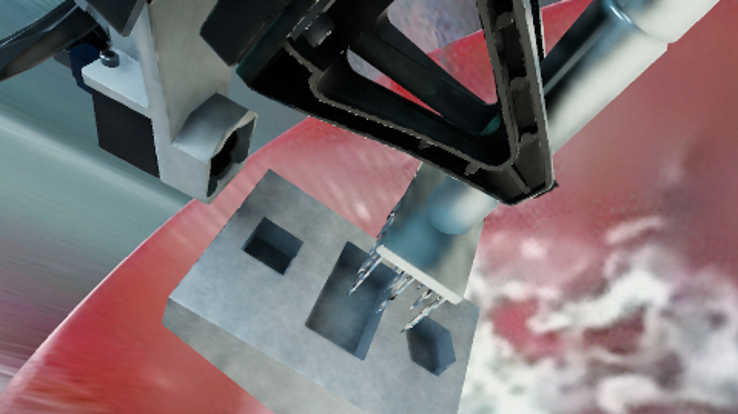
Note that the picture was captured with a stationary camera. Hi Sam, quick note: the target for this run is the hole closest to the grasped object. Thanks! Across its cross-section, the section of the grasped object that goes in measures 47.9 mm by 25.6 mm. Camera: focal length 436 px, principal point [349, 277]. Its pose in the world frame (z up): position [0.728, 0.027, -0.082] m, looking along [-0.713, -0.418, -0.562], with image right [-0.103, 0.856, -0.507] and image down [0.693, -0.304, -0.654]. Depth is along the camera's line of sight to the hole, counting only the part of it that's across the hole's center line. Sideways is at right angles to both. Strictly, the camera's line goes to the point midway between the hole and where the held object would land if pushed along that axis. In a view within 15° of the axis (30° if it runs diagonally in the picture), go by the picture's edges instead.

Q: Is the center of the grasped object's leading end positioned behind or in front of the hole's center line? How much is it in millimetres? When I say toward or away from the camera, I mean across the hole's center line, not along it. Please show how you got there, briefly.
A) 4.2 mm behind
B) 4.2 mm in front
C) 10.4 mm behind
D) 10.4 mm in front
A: Leading end at [392, 272], hole at [355, 297]
Gap along the axis ≈ 35.0 mm
Pushed straight in, it lands at [353, 306]
Its miss has a component of 7.4 px toward the viewer
Scale that way ≈ 1.76 px/mm
Offset = 7.4 / 1.76 = 4.2 mm
Answer: B
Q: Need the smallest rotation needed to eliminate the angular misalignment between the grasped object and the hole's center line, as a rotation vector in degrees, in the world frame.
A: [-2, 3, -4]
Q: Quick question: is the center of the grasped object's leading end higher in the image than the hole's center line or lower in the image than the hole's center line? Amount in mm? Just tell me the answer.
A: 2.6 mm lower
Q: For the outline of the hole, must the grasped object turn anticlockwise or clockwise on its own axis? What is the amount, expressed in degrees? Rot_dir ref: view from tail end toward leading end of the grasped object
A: 3° anticlockwise
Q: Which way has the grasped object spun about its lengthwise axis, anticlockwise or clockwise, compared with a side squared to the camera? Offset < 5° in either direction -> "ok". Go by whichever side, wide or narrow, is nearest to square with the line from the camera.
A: anticlockwise
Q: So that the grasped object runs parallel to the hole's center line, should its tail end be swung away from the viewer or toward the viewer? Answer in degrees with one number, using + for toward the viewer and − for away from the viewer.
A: 3
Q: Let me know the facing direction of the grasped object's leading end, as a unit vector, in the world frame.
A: [-0.14, -0.83, -0.54]
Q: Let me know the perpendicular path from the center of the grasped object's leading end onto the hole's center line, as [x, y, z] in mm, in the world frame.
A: [-4.8, 0.9, 0.7]
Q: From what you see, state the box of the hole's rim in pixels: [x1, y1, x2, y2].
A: [303, 240, 398, 361]
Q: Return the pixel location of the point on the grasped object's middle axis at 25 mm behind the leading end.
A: [428, 235]
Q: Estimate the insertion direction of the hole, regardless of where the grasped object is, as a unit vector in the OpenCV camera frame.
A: [-0.44, 0.43, 0.79]
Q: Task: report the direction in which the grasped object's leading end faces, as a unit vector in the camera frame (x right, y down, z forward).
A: [-0.42, 0.51, 0.75]
